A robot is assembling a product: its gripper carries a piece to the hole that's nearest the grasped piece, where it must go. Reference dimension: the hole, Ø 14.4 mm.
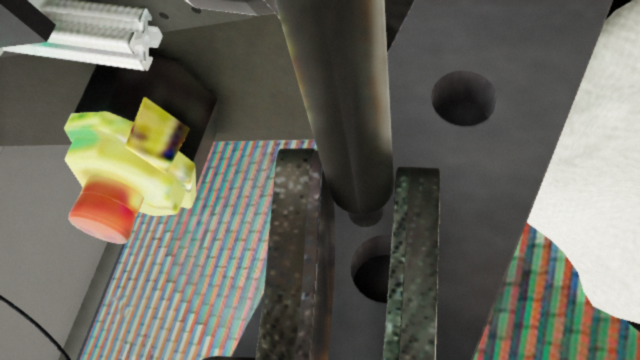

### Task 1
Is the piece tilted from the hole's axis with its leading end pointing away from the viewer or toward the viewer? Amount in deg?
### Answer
away, 3.3°

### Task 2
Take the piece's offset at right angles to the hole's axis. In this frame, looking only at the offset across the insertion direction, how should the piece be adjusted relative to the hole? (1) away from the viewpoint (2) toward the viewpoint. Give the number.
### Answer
2

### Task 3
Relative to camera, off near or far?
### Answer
Far

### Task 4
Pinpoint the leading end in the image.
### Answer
(365, 210)

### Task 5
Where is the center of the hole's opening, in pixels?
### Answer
(386, 268)

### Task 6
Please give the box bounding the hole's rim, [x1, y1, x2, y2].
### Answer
[350, 234, 422, 303]

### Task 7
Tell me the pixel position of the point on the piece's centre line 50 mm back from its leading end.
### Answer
(340, 60)

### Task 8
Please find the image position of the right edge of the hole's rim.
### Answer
(422, 268)

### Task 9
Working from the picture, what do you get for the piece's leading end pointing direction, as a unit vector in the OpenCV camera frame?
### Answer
[0.11, 0.36, 0.93]

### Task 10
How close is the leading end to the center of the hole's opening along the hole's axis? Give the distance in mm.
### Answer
26.2 mm

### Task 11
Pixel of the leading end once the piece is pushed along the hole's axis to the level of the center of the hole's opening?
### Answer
(367, 259)

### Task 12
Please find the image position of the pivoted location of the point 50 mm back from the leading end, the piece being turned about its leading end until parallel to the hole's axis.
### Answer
(357, 37)

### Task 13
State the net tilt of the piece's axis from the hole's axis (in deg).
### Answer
3.9°
